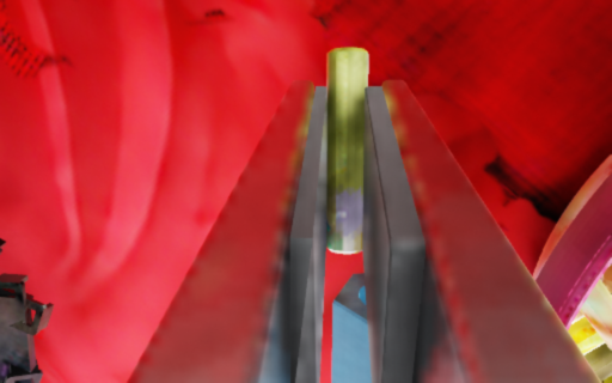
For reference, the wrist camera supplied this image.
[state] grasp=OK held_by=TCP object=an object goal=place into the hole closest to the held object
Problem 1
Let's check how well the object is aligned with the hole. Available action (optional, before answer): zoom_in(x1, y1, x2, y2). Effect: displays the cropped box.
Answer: zoom_in(200, 40, 540, 380)
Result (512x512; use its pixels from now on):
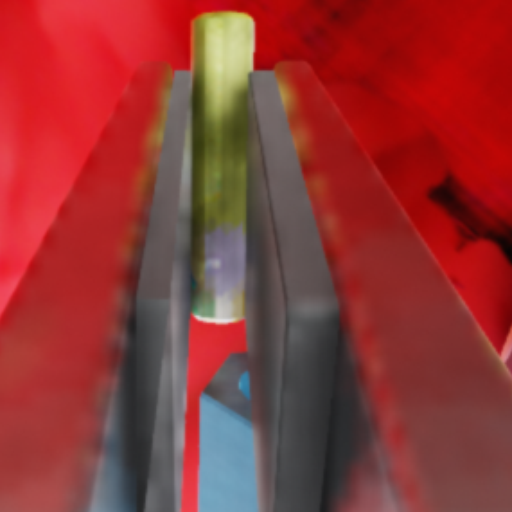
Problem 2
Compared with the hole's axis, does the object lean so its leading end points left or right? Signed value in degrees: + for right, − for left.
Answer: 1
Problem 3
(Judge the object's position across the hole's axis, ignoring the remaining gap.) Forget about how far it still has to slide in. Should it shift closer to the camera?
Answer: Yes
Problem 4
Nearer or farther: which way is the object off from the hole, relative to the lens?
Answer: Farther
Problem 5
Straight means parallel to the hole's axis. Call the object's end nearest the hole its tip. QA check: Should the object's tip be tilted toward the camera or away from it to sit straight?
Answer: The tip should be tilted 9° away from the camera.
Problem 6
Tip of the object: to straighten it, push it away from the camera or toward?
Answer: Away
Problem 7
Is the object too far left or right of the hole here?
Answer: left
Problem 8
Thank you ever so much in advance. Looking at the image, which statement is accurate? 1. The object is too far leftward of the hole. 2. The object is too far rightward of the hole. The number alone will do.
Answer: 1
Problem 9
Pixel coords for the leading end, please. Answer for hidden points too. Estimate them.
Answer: [219, 317]
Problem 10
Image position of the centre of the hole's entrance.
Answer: [293, 386]
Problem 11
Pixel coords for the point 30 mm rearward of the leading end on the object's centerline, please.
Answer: [222, 75]
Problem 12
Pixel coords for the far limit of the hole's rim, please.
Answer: [291, 361]
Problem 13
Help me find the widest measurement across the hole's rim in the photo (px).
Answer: 110 px
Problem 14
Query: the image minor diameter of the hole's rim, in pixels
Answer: 53 px
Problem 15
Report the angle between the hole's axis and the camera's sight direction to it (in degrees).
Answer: 62°
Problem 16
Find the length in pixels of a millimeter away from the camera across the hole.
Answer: 4.1
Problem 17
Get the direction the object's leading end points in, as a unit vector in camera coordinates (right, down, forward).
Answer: [0.00, 0.99, 0.13]
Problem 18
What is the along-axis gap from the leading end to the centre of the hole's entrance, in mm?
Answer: 5.5 mm
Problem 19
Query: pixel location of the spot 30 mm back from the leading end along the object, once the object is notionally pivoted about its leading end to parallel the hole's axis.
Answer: [226, 75]
